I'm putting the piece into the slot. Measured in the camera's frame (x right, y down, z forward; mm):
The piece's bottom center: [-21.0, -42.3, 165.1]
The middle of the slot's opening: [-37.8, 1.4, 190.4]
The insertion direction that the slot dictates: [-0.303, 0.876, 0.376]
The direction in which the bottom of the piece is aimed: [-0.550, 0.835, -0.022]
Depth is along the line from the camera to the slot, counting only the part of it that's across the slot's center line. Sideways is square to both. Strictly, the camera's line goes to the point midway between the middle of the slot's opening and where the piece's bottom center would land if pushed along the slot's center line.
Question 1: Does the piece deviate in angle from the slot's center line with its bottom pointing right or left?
Left
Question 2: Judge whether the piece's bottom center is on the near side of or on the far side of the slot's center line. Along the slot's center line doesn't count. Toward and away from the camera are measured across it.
Near side
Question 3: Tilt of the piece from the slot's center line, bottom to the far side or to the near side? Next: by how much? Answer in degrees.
Near side, 20°
